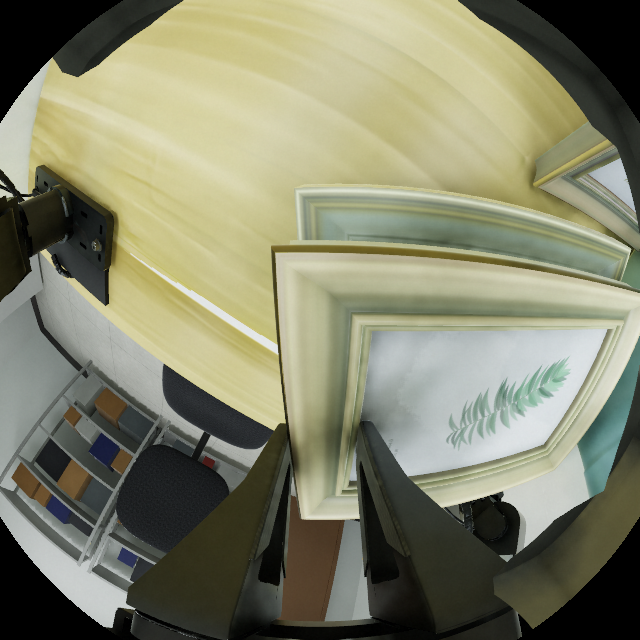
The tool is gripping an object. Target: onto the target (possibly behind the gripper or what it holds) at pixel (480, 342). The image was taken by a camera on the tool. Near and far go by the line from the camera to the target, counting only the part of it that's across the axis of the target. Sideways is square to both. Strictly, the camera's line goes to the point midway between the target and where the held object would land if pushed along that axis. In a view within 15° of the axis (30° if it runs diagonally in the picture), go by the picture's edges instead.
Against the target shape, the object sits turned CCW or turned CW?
CW
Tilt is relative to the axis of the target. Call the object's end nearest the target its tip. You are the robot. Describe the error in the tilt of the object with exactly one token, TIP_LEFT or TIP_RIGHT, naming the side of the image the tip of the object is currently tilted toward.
TIP_LEFT
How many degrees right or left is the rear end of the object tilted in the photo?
13° right.
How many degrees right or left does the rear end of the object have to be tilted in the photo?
13° left.
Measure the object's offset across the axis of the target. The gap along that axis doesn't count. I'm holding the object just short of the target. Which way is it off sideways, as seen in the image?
Left.
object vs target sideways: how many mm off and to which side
5.9 mm, left
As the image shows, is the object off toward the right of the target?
No
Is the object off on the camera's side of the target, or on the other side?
the other side
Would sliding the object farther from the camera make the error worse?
Yes
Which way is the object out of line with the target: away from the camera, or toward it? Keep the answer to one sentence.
It is out of line away from the camera.
